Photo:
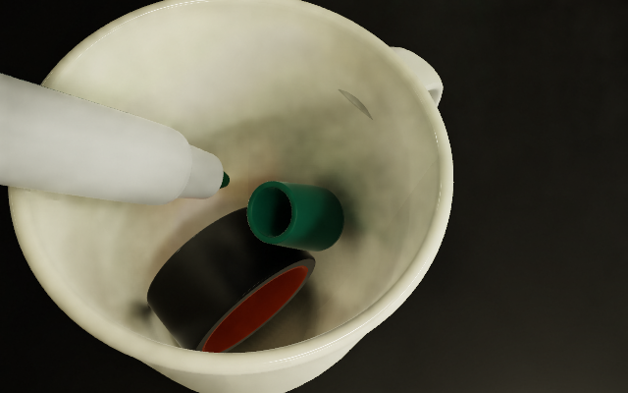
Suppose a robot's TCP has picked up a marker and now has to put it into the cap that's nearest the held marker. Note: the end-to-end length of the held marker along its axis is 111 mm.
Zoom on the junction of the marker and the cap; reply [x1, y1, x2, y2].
[60, 20, 380, 340]
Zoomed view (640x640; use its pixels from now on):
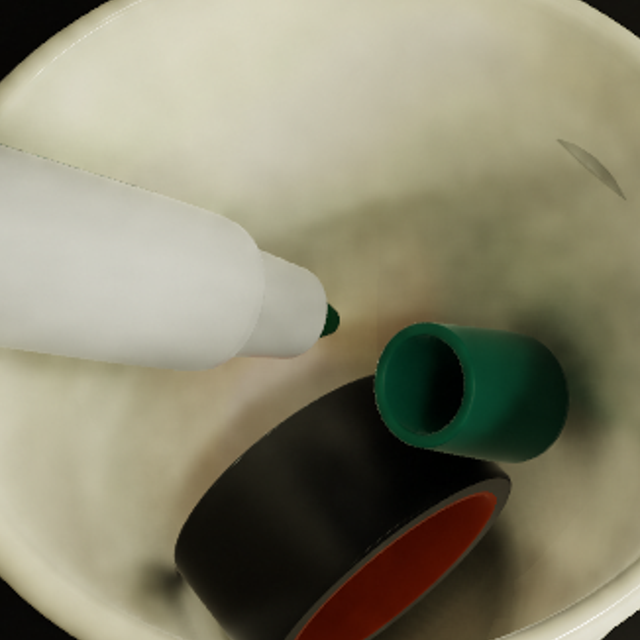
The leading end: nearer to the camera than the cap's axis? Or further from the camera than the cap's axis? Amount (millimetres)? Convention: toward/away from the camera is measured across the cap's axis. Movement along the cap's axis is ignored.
8.2 mm further
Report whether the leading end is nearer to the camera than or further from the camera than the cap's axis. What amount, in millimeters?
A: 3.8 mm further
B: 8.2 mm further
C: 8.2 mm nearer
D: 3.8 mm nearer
B
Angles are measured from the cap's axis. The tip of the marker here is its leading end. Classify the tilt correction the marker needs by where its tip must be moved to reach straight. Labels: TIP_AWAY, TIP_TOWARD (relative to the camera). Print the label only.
TIP_TOWARD
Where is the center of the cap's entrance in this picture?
[421, 384]
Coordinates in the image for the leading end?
[330, 321]
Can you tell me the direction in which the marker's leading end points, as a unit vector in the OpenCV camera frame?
[0.51, 0.12, 0.85]
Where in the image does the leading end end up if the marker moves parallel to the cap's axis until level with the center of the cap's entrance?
[381, 332]
